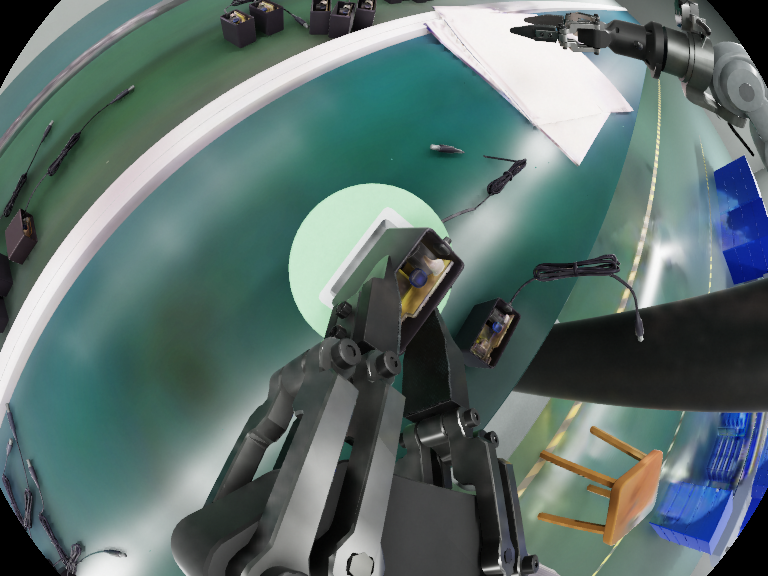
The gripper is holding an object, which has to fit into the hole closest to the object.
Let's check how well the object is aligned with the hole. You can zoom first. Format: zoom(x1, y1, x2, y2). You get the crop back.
zoom(280, 200, 460, 380)
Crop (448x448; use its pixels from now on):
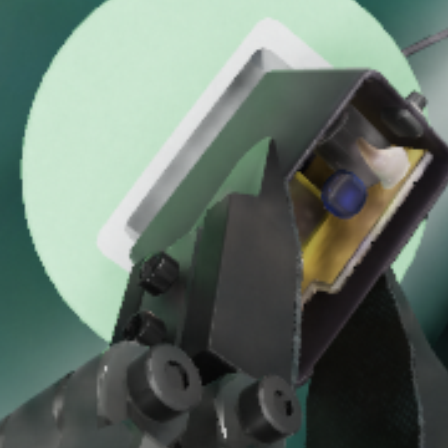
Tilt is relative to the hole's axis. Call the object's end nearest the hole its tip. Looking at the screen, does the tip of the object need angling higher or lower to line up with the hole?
Lower
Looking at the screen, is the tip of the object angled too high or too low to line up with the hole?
Too high
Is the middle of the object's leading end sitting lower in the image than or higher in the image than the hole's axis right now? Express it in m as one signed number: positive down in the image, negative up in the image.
0.0039
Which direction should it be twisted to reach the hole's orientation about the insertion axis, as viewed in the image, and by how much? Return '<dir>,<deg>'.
counterclockwise,2
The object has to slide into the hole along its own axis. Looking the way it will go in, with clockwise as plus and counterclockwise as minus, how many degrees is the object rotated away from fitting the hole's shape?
+2°
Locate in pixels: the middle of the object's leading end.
(242, 196)
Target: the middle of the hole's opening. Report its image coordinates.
(240, 173)
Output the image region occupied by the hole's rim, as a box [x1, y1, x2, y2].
[119, 42, 355, 303]
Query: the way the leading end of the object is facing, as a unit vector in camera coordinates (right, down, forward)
[-0.40, -0.17, 0.90]
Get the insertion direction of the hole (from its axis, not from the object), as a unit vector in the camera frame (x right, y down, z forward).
[-0.24, -0.14, 0.96]
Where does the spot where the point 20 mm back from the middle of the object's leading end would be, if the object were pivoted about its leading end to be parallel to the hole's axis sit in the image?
(267, 208)
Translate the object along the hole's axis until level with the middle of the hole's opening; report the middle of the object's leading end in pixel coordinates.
(233, 191)
